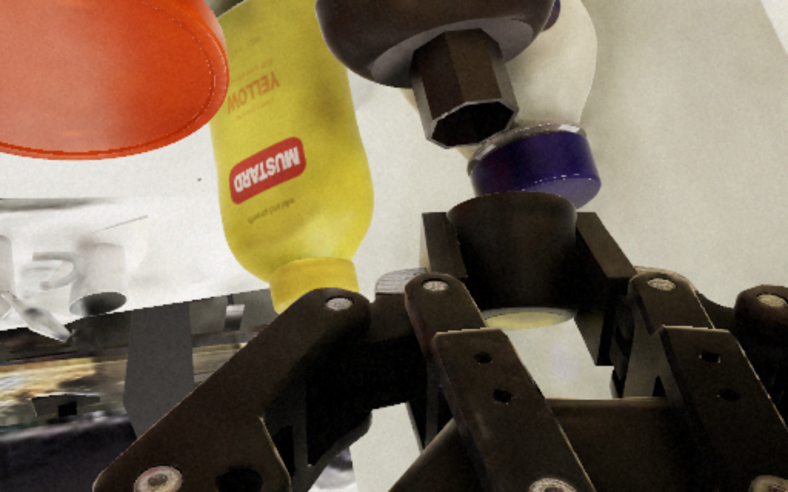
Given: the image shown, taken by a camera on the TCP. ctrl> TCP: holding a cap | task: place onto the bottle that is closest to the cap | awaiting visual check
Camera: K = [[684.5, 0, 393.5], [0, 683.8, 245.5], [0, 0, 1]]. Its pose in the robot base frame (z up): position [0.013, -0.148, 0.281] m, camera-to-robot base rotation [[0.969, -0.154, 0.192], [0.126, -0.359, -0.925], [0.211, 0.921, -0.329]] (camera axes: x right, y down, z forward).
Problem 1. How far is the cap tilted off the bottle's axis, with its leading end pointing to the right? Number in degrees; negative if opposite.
+12
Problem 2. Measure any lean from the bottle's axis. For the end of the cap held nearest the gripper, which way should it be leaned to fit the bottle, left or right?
right
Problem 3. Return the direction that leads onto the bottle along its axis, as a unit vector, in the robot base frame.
[0.00, 0.00, -1.00]
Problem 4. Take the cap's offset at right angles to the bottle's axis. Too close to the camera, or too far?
Too close.
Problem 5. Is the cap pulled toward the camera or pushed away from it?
pulled
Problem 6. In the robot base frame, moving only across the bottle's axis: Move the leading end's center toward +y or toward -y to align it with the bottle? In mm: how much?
8 mm -y
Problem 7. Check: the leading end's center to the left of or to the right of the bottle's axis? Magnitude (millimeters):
3 mm right
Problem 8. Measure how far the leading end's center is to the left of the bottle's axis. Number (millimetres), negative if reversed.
-3
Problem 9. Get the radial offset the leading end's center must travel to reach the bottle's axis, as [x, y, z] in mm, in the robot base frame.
[0.5, -8.4, 0.0]
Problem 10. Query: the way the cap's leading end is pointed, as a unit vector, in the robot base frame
[0.19, 0.05, -0.98]
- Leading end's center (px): [509, 215]
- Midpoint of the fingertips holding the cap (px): [504, 248]
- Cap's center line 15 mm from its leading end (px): [513, 273]
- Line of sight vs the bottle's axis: 63°
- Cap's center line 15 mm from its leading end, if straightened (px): [525, 271]
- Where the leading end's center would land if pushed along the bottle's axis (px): [477, 108]
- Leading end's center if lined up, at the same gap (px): [502, 227]
